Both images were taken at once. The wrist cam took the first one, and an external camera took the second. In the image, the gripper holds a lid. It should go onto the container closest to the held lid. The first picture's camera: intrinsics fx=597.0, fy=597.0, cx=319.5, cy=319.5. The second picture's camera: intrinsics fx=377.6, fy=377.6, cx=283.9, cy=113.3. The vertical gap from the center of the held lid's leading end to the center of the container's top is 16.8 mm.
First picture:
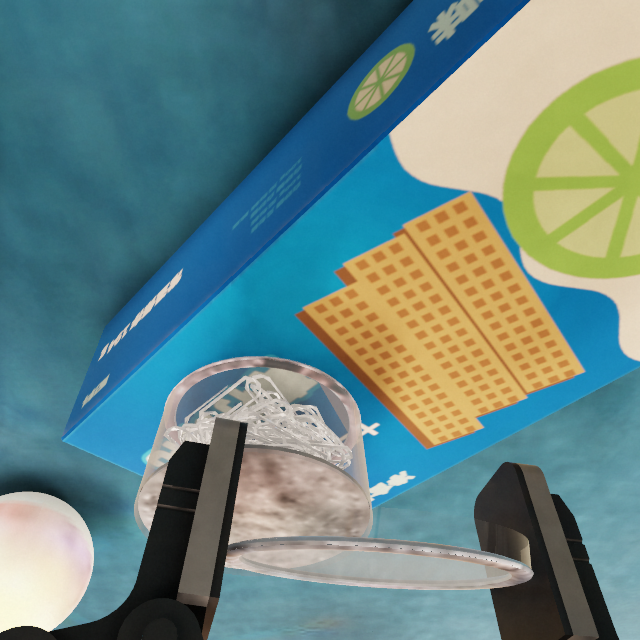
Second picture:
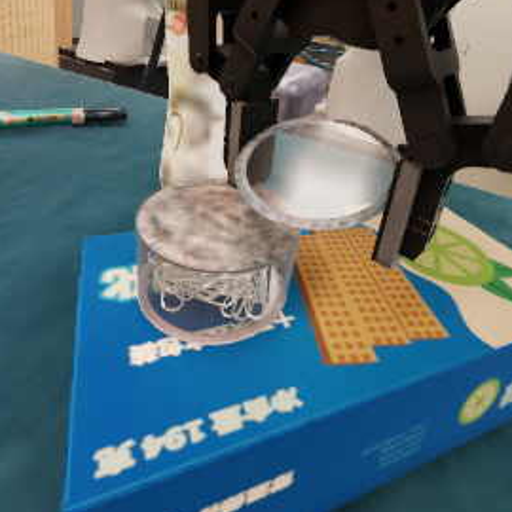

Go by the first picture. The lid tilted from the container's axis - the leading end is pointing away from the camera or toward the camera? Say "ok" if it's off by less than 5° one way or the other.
toward
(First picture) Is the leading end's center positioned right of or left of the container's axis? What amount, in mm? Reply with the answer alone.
right, 26.4 mm
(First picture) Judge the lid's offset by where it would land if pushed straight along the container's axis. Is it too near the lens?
Yes
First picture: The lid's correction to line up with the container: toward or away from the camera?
Away
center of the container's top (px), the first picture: [255, 517]
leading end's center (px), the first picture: [373, 538]
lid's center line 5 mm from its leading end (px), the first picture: [372, 564]
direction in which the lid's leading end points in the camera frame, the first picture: [0.07, -0.87, 0.48]
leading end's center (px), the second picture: [317, 174]
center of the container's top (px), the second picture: [222, 215]
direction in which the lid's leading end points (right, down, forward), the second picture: [0.06, 0.84, 0.54]
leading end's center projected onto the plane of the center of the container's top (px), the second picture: [310, 213]
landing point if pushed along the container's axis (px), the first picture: [367, 468]
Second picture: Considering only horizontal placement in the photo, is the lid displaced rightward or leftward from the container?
It's displaced rightward.
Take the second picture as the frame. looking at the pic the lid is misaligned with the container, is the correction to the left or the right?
to the left
